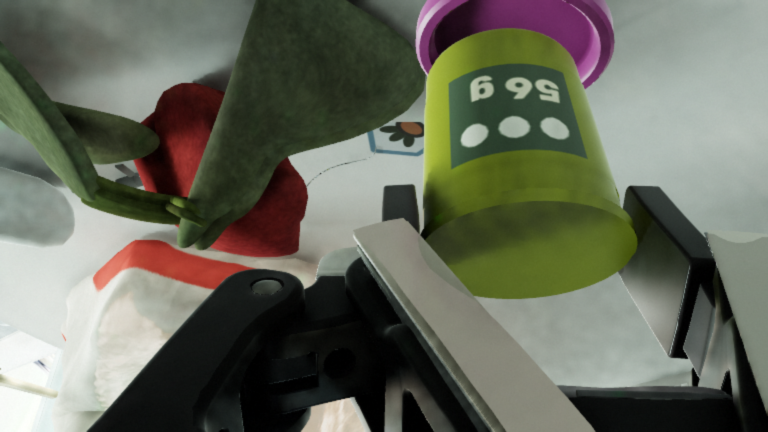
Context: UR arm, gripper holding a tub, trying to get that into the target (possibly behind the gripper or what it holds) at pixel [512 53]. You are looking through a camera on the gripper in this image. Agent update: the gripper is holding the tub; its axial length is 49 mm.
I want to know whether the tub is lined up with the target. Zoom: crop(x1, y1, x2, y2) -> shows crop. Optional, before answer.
crop(300, 0, 670, 370)
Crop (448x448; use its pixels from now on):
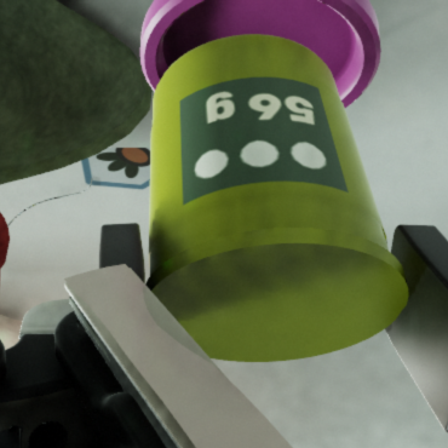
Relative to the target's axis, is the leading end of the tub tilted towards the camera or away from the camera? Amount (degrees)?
Away, 1°
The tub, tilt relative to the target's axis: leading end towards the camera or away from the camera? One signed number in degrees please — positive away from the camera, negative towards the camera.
+1
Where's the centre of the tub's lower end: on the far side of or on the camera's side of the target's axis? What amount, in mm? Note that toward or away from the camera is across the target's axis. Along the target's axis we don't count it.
Camera's side, 1.2 mm
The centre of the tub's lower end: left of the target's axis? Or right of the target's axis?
Left
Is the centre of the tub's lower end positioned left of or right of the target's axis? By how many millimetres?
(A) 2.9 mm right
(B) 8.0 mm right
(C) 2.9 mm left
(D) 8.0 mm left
C
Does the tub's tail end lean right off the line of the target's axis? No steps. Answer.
Yes
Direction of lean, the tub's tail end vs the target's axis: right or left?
Right
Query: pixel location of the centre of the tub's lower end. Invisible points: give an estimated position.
x=242, y=95
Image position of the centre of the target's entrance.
x=257, y=65
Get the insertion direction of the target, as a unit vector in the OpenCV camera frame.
[0.11, -0.88, 0.47]
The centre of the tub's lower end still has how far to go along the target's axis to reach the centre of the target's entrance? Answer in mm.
9.2 mm
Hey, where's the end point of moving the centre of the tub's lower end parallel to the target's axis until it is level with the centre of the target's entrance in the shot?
x=243, y=61
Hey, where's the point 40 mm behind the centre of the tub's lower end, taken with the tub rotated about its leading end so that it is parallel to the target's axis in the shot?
x=234, y=266
